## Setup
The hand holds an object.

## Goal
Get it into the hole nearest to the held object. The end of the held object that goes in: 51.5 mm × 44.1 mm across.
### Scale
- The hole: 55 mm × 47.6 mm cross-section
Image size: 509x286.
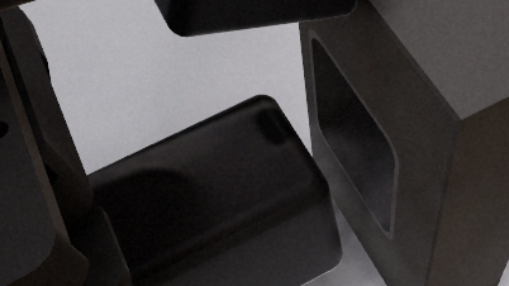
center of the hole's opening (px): (351, 139)
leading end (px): (309, 176)
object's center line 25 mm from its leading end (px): (238, 212)
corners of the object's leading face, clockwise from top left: (269, 87), (332, 183), (347, 260), (292, 172)
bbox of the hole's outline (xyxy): [310, 29, 395, 238]
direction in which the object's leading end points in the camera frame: [0.88, -0.44, 0.19]
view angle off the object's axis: 81°

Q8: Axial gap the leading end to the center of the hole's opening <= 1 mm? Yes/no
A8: no
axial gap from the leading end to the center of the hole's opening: 15 mm
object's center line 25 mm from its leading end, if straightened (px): (238, 211)
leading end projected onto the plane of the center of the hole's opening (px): (349, 156)

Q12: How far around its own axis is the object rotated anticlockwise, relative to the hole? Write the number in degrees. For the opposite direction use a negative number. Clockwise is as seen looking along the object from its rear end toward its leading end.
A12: 5

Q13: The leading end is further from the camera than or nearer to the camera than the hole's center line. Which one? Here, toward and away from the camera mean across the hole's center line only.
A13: further

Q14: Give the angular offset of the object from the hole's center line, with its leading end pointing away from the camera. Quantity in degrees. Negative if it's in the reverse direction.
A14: -2

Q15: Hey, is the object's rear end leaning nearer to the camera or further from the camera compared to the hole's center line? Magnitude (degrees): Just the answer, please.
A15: further, 2°
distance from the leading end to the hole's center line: 13 mm
